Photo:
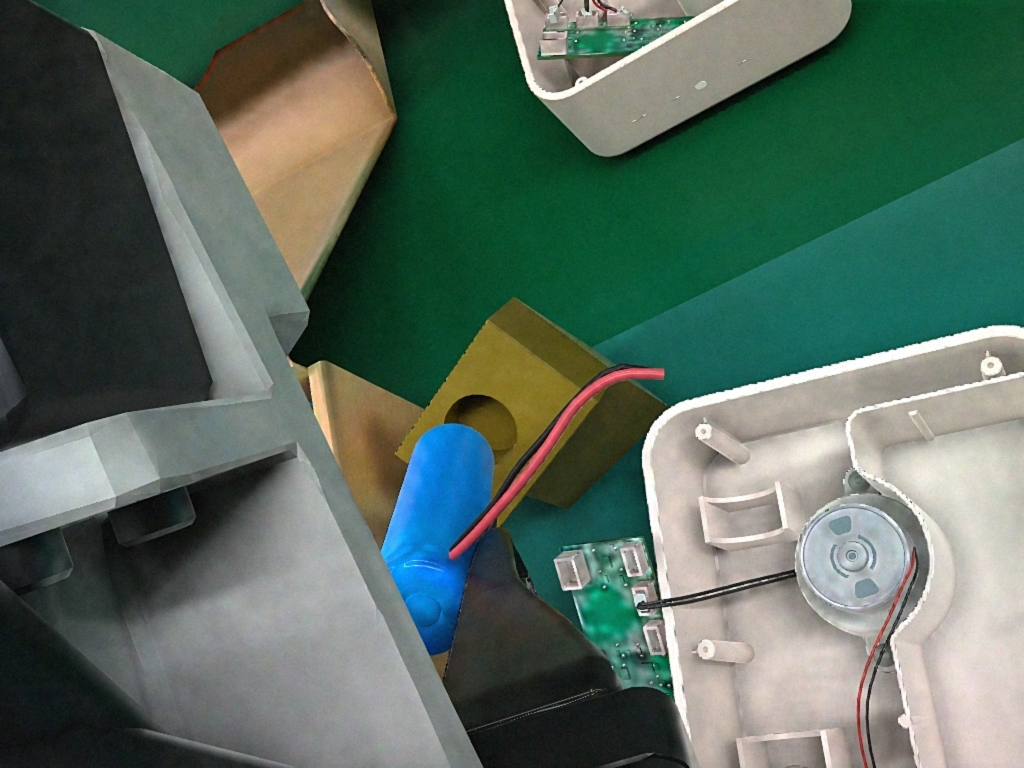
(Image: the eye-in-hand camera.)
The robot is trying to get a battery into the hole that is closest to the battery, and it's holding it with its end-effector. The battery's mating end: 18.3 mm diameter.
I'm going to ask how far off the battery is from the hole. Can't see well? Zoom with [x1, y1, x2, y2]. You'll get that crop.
[250, 280, 660, 690]
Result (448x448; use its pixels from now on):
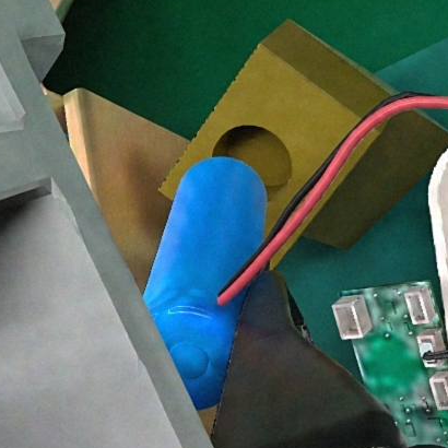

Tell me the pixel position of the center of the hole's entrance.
(251, 164)

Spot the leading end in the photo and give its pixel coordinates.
(222, 197)

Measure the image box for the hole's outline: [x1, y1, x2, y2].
[212, 125, 292, 203]

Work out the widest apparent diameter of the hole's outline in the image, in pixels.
83

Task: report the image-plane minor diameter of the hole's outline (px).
75

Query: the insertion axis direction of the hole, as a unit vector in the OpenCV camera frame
[0.26, -0.30, 0.92]

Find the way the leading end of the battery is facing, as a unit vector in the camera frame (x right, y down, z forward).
[0.02, -0.30, 0.95]

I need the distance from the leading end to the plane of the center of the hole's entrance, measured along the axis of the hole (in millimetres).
28.8

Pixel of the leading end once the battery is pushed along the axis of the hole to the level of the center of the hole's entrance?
(262, 150)

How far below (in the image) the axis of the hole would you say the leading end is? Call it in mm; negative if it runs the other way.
-3.7

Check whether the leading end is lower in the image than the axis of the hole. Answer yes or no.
No

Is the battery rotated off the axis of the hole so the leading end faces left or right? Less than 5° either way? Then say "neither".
Left

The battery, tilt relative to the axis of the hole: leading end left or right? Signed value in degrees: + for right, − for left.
-13.8

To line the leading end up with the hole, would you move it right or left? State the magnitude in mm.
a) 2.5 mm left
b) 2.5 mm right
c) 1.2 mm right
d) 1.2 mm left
a

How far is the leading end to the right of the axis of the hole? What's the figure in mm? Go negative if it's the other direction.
+2.5
